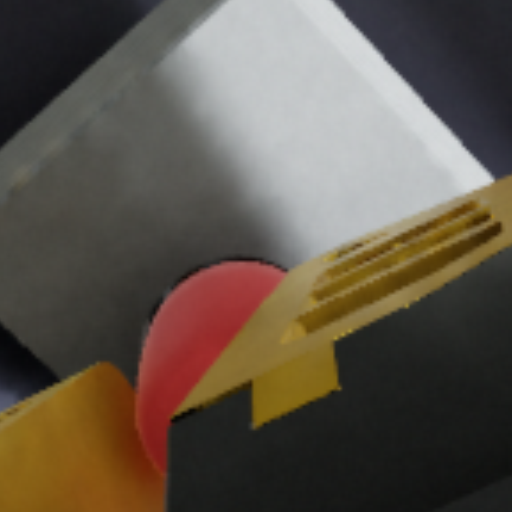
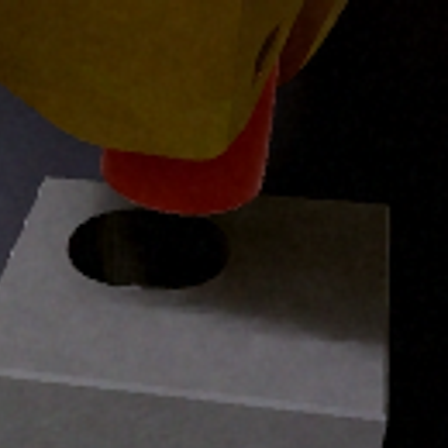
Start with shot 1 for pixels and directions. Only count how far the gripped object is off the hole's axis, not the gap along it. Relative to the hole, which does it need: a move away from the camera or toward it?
away
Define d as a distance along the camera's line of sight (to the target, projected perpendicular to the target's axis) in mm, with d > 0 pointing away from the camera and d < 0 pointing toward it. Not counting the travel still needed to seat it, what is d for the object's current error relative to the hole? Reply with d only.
-4
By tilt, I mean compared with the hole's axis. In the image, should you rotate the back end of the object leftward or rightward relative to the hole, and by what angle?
Rightward, 3°
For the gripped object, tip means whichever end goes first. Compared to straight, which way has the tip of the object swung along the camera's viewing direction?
Away from the camera
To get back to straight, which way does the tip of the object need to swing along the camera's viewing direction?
Toward the camera
